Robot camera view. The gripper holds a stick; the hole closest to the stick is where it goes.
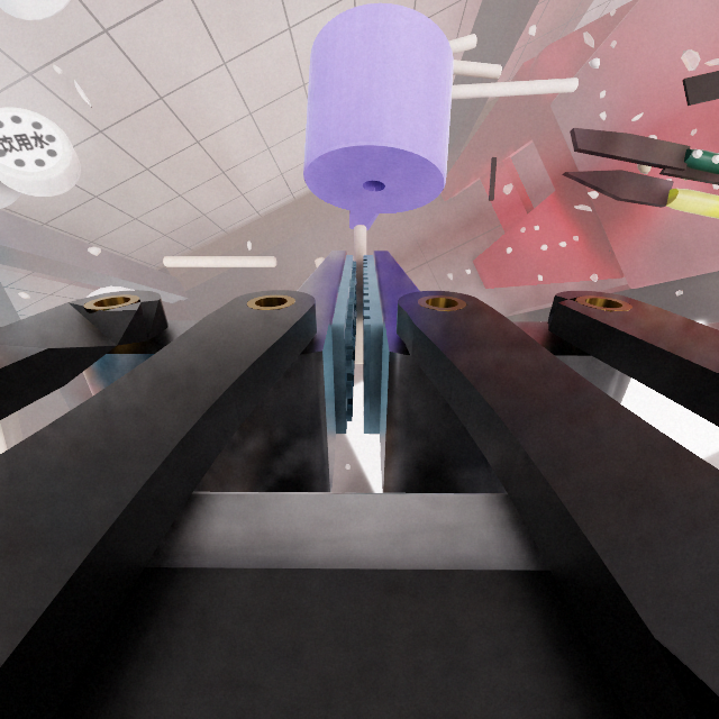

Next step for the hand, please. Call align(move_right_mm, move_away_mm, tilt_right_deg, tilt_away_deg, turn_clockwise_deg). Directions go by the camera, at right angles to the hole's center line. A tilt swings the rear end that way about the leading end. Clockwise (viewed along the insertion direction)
align(3.5, -10.4, -3, 2, 0)
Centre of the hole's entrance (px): (373, 186)
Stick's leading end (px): (360, 226)
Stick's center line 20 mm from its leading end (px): (360, 286)
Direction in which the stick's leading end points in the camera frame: [0.00, -1.00, 0.01]
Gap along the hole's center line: 8.7 mm
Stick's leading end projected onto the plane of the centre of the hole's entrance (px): (361, 200)
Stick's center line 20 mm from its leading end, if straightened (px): (356, 286)
